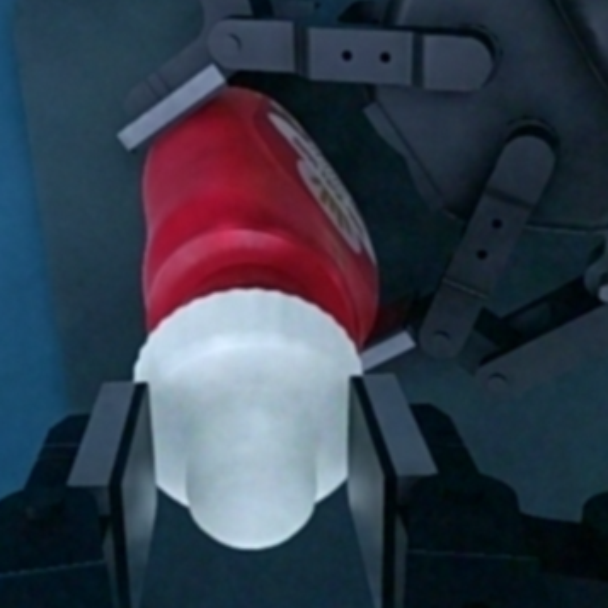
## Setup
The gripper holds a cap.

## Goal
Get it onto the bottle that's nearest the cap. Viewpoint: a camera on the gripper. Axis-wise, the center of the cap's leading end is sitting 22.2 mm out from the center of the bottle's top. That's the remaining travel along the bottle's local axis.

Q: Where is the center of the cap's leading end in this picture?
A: x=248, y=386
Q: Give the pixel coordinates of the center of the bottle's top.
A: x=247, y=355
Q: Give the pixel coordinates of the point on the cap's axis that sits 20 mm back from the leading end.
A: x=250, y=462
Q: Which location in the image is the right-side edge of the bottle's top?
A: x=326, y=365
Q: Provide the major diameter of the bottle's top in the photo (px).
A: 157
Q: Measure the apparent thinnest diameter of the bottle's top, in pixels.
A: 146
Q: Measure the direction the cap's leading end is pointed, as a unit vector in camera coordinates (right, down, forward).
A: [-0.03, -0.55, 0.83]
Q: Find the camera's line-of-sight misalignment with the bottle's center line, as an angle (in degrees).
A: 20
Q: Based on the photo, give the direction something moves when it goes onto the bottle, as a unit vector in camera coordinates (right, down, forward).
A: [0.03, -0.33, 0.94]
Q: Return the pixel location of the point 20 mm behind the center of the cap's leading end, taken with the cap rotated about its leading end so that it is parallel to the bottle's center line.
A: x=242, y=435
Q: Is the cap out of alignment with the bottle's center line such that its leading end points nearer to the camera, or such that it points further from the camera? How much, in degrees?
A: 14 degrees nearer
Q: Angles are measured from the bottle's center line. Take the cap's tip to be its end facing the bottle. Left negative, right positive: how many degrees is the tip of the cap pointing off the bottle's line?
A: -5°
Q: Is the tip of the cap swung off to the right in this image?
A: No.
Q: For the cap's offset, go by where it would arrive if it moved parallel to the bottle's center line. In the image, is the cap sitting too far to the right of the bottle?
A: Yes
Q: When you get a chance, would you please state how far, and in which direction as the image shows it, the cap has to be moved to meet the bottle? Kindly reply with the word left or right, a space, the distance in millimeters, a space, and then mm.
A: left 0.9 mm
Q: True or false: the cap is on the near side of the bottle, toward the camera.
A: True
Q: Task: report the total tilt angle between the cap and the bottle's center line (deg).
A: 14
